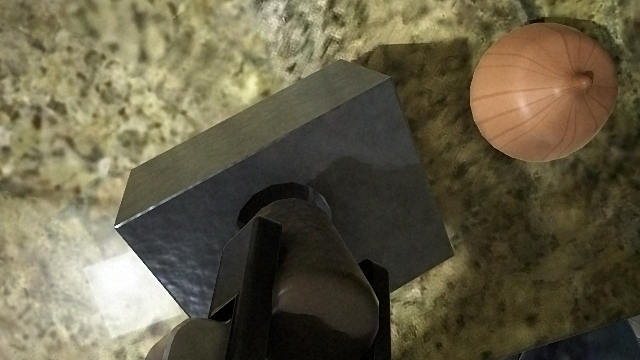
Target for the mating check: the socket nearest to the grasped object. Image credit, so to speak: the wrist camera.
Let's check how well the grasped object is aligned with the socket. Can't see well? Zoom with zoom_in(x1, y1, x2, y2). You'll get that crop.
zoom_in(130, 90, 400, 360)
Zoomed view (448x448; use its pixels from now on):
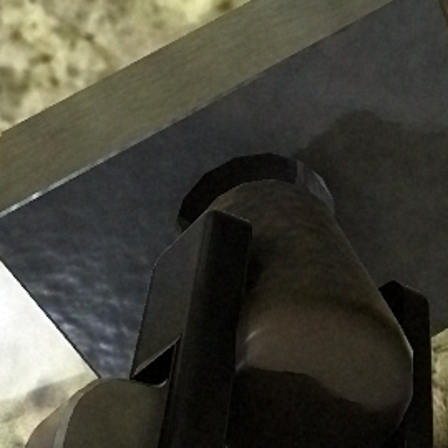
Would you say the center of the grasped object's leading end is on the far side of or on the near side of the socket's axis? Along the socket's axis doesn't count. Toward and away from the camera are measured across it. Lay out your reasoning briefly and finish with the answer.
Leading end at [261, 241], socket at [257, 229]
Gap along the axis ≈ 1.9 mm
Pushed straight in, it lands at [259, 237]
Its miss has a component of 8.2 px to the far side
Scale that way ≈ 4.31 px/mm
Offset = 8.2 / 4.31 = 1.9 mm
Answer: far side
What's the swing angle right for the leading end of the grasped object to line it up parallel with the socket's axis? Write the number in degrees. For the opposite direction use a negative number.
-2
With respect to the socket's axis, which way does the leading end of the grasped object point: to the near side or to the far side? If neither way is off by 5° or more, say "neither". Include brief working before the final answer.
Leading end at [261, 241]
30 mm back along its center line: [294, 329]
If it were straight, that would be at [303, 333]
The difference has a component of 7.5 px to the near side
At about 4.97 px/mm, that's 7.5 / 4.97 = 1.5 mm
Its rear end leans asin(1.5 / 30) = 3° that way, so its leading end points to the far side
Answer: neither
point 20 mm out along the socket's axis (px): [282, 283]
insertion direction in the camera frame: [-0.29, -0.37, 0.88]
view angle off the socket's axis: 31°
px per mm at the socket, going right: 5.1
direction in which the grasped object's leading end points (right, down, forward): [-0.24, -0.34, 0.91]
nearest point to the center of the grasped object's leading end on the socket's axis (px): [259, 233]
